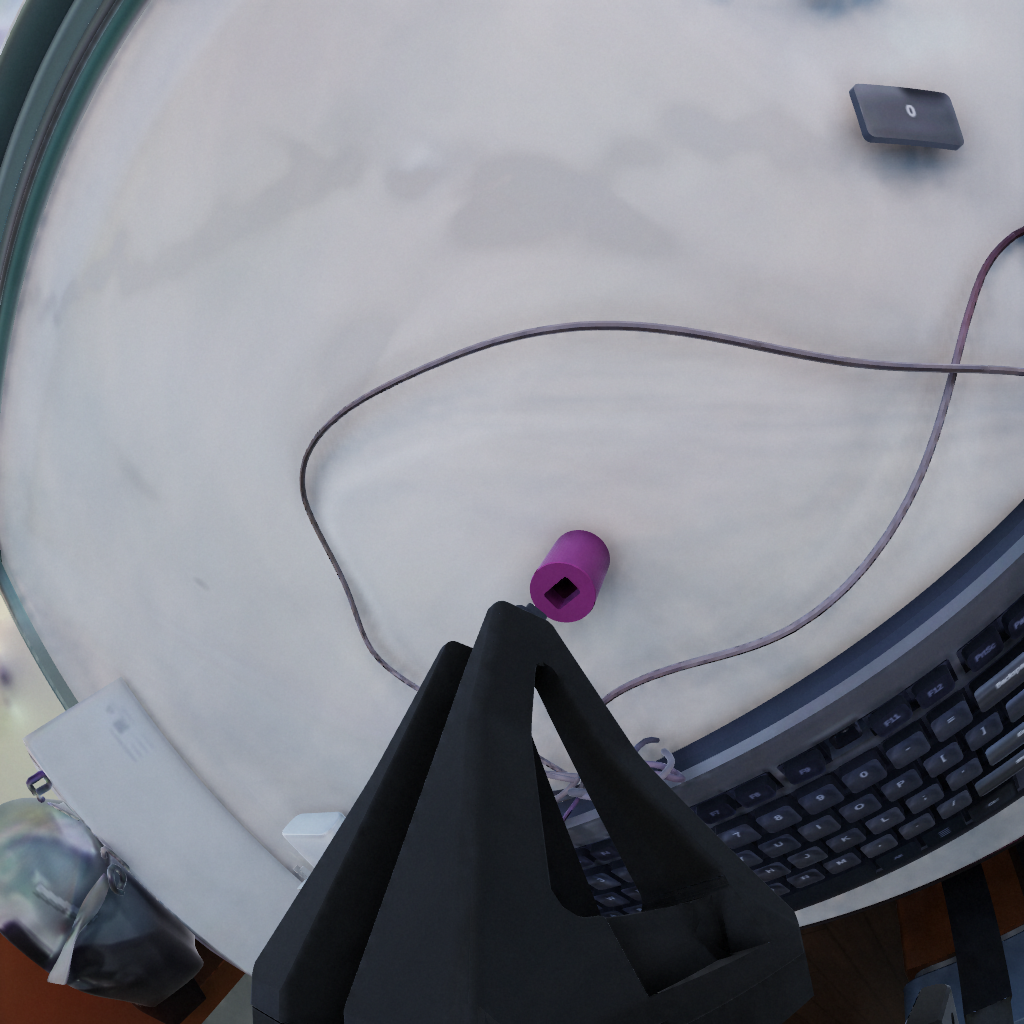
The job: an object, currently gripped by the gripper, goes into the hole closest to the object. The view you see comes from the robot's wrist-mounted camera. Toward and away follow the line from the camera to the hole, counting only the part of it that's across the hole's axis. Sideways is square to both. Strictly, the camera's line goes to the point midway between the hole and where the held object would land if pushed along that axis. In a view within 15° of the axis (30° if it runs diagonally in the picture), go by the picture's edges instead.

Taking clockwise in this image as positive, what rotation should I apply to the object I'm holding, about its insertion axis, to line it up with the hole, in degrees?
+7°
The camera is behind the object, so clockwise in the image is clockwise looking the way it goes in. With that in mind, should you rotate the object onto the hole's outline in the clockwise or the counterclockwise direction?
Rotate it in the clockwise direction.
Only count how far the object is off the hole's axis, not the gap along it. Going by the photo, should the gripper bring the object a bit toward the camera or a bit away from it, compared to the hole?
A bit away from the camera, 9.1 mm.
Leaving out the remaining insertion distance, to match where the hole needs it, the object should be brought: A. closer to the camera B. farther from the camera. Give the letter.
B
